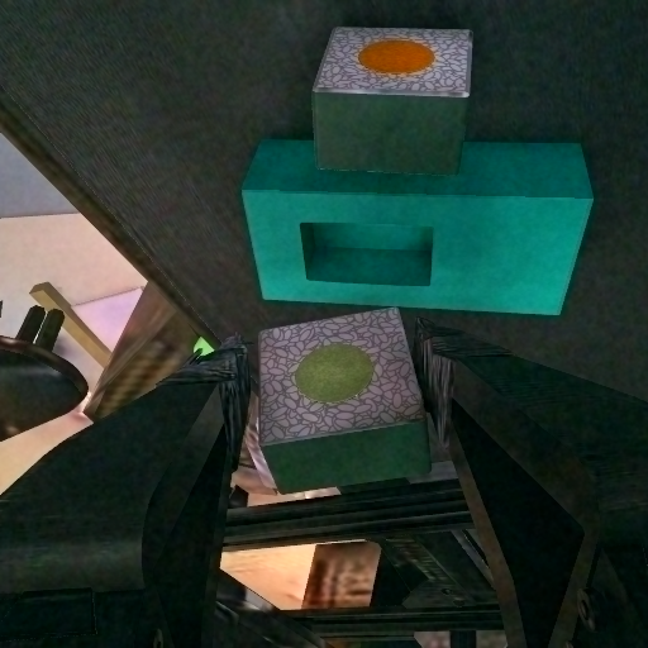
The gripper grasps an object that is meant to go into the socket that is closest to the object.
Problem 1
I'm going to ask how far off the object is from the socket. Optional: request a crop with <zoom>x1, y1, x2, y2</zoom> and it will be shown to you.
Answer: <zoom>170, 140, 560, 530</zoom>
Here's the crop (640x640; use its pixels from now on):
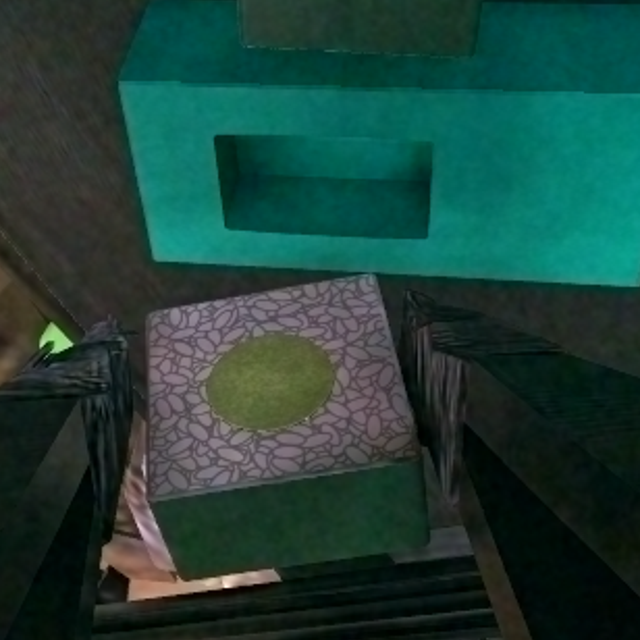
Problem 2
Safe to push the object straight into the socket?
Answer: No. Tilt the object's rear end 12° left and 5° away from the camera, pivoting on its leading end. Twist it 6° clockwise, as seen from its rear end. Shift the object 5 mm right and 3 mm toward the camera. Then slide it straight in.
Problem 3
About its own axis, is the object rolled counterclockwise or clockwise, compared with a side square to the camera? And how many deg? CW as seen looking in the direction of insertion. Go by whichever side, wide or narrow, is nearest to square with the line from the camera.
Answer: Counterclockwise, 5°
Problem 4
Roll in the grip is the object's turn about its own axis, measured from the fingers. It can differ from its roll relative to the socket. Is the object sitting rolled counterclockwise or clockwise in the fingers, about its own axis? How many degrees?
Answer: Counterclockwise, 8°
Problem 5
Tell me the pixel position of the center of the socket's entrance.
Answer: [323, 188]
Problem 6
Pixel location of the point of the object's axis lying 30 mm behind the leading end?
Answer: [287, 484]
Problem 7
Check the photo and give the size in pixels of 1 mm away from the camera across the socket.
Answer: 4.1
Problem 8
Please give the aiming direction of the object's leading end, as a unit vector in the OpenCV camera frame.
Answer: [-0.07, -0.69, 0.72]
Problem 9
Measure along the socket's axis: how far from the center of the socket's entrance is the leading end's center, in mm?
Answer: 35 mm
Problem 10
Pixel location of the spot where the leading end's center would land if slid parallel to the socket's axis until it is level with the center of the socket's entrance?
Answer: [295, 196]
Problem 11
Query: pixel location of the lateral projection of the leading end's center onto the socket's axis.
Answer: [301, 328]
